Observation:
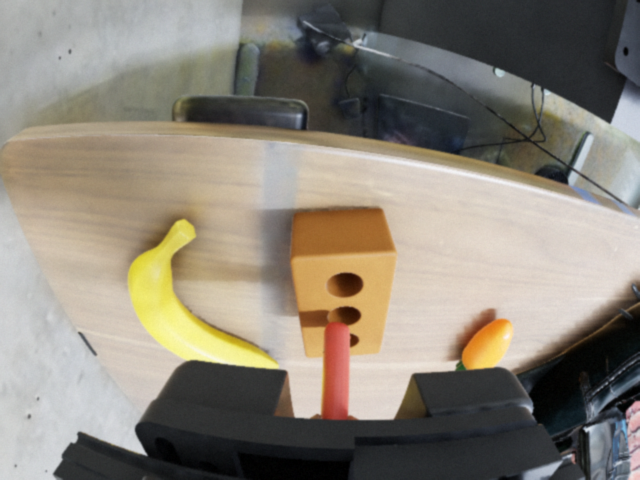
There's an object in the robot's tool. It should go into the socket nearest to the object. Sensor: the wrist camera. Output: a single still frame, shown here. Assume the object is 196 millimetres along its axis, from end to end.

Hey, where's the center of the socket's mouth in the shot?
[344, 316]
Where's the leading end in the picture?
[337, 325]
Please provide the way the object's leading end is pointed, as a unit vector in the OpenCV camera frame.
[0.13, -0.64, 0.76]
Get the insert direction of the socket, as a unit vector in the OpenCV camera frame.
[-0.03, -0.63, 0.77]
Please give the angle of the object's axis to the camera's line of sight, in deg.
55°
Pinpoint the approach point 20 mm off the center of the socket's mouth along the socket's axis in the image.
[346, 344]
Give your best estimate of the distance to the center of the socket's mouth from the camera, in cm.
19.3 cm
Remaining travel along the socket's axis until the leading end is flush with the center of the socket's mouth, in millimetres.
5.9 mm
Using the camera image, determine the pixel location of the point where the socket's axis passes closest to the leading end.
[344, 324]
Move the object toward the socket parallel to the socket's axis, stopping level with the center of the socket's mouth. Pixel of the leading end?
[336, 317]
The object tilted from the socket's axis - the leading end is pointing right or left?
right
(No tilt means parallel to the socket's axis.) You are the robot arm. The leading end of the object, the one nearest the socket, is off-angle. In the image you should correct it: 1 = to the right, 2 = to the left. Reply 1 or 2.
2
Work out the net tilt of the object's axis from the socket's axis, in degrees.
9°
